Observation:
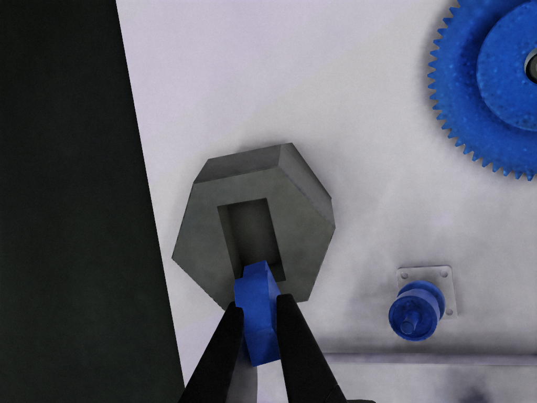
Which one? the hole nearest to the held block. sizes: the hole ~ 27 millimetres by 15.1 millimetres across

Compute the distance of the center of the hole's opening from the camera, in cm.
17.5 cm
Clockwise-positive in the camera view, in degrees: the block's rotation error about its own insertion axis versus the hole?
-8.8°
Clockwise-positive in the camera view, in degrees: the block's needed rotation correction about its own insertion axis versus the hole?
8.8°
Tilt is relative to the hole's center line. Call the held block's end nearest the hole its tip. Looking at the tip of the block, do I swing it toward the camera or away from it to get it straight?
Away
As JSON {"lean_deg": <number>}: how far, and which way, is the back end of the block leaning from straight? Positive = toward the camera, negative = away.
{"lean_deg": -5.5}
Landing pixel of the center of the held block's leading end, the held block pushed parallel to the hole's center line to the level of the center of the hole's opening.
[268, 276]
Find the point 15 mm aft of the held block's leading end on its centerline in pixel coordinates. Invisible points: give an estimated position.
[264, 319]
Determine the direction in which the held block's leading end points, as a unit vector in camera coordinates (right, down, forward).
[0.04, -0.40, 0.92]
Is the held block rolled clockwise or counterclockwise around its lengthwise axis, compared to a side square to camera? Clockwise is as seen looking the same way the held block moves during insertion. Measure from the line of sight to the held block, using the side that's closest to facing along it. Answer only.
Counterclockwise
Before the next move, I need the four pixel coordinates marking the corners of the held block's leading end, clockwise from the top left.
[244, 266], [265, 259], [289, 312], [268, 318]
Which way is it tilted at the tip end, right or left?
left
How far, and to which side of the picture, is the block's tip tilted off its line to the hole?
1.8° to the left
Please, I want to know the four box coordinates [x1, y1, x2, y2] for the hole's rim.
[216, 196, 286, 289]
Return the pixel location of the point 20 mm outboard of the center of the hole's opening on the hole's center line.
[246, 272]
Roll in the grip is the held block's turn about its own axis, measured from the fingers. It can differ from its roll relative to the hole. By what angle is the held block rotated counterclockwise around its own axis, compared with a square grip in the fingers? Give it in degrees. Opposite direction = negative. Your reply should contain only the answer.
9.6
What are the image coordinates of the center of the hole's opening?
[252, 244]
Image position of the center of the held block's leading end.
[267, 289]
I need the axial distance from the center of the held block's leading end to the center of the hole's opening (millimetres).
8.8
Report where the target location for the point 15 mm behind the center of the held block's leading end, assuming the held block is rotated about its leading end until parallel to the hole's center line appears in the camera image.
[263, 315]
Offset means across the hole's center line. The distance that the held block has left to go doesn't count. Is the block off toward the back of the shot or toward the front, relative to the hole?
Toward the back
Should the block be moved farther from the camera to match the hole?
No
